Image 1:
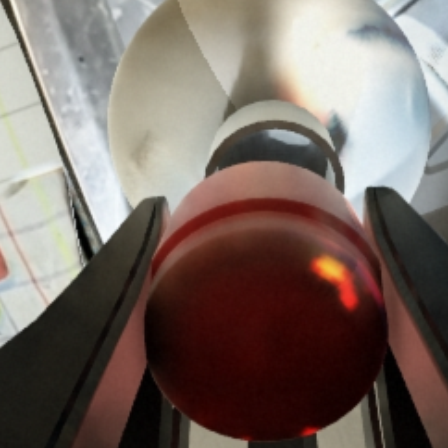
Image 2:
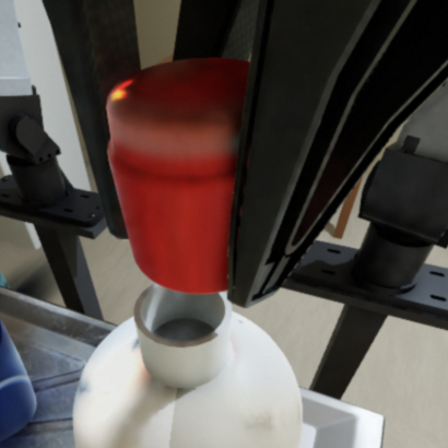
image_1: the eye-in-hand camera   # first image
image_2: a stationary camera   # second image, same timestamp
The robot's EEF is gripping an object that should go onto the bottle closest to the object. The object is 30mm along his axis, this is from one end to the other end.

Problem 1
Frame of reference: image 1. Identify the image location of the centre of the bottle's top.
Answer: [274, 188]

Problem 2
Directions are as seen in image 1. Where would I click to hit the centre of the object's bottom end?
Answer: [264, 255]

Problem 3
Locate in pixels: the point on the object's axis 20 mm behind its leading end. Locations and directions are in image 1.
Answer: [265, 311]

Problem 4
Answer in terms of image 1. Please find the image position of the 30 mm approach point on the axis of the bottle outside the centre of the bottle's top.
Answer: [279, 265]

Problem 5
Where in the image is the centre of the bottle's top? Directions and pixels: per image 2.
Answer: [182, 308]

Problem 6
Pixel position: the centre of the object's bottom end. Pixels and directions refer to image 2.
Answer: [203, 247]

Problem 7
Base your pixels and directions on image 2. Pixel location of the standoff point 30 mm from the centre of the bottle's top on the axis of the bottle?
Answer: [176, 184]

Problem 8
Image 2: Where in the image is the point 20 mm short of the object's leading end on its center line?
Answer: [197, 149]

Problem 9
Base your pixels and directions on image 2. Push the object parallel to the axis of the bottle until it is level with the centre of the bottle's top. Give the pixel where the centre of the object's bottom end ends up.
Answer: [203, 299]

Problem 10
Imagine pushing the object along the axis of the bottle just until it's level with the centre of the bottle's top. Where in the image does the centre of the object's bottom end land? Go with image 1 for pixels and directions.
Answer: [264, 218]

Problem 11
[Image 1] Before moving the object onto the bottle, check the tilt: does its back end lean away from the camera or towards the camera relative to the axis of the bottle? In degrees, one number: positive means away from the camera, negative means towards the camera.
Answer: -4

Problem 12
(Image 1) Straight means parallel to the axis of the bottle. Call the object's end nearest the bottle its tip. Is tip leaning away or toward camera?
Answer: away

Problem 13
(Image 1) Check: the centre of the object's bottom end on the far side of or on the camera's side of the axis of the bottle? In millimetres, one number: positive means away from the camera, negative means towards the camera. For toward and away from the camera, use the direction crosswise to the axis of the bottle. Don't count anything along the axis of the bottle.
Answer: 5.1
